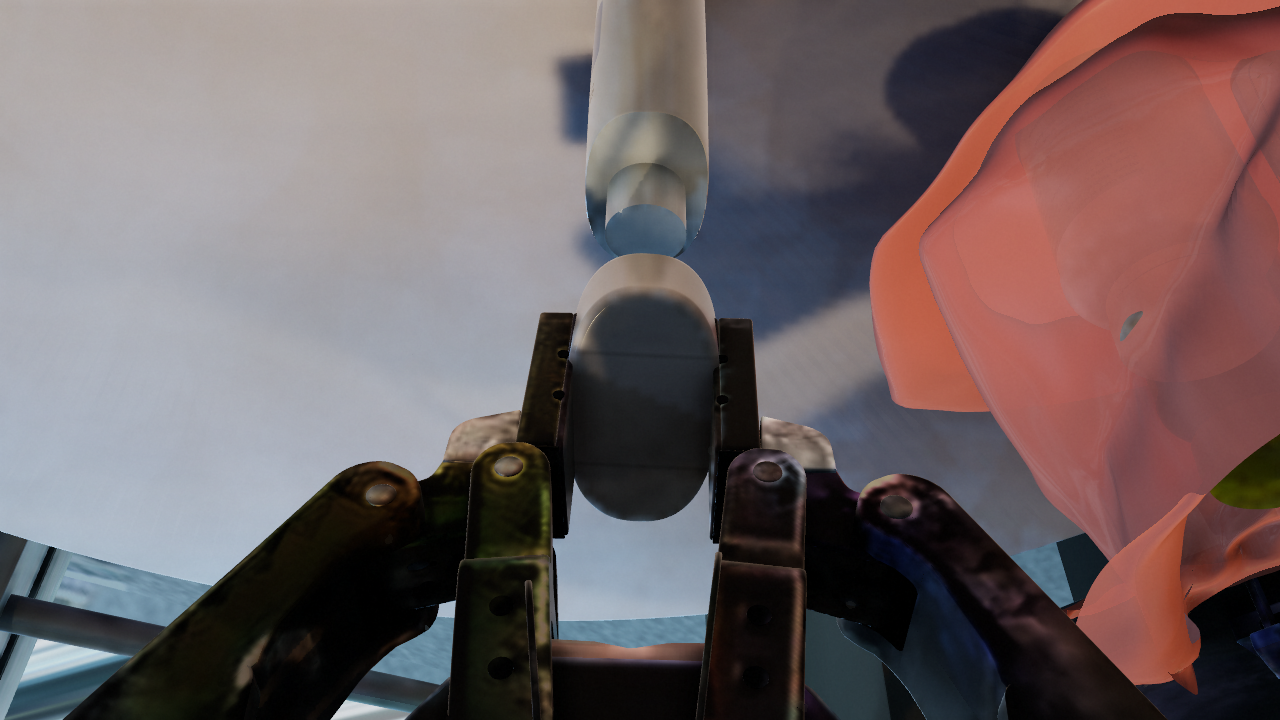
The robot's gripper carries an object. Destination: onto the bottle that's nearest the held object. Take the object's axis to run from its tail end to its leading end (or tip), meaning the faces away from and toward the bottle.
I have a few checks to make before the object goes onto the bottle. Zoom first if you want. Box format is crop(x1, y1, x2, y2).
crop(380, 40, 850, 510)
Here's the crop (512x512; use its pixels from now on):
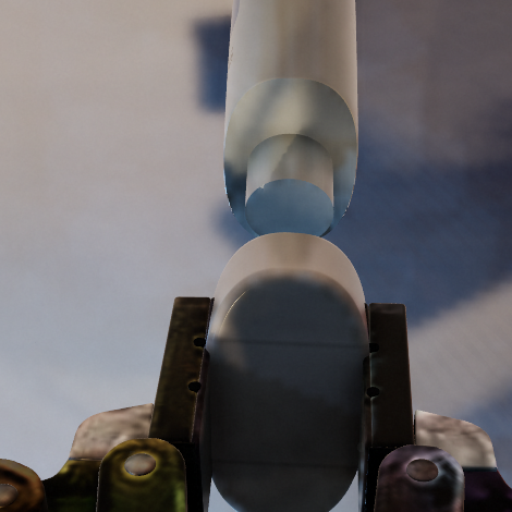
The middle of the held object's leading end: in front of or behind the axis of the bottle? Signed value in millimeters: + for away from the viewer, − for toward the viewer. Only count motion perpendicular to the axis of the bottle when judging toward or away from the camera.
-3.5
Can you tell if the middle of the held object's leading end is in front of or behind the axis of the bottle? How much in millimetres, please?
3.5 mm in front
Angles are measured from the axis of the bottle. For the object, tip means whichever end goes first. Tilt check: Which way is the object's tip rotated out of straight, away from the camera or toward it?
The tip is rotated 27.4° away from the camera.
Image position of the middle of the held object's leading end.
(286, 355)
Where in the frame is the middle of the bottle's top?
(289, 212)
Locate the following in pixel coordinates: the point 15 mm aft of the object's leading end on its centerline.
(285, 390)
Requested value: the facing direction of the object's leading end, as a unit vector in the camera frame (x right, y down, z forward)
[0.02, -0.38, 0.93]
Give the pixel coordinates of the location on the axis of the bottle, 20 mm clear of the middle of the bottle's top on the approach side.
(286, 284)
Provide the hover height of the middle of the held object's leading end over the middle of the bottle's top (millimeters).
40.9
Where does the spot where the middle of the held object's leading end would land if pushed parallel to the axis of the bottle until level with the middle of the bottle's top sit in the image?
(291, 199)
